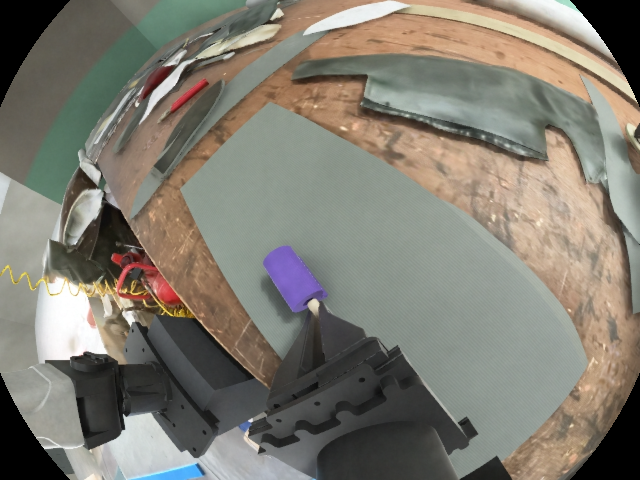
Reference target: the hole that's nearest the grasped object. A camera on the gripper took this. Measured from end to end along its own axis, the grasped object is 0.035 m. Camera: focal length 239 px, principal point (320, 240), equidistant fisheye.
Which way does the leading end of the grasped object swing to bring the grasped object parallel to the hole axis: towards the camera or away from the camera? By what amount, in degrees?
0°

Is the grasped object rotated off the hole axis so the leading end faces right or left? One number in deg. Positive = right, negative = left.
+1

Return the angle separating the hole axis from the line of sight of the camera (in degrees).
75

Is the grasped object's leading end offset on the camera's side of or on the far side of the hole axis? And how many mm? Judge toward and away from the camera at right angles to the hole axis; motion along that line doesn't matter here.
Unclear from this view: probably between 3.0 mm to the camera's side and 9.0 mm to the far side. I'd look again from closer, or from another side.

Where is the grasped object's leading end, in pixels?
(310, 300)

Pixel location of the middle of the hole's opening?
(308, 301)

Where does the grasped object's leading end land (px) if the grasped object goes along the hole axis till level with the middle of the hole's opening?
(310, 300)

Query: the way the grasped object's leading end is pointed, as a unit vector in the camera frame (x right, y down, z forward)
[-0.56, -0.71, 0.43]

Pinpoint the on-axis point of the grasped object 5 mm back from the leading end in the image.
(314, 306)
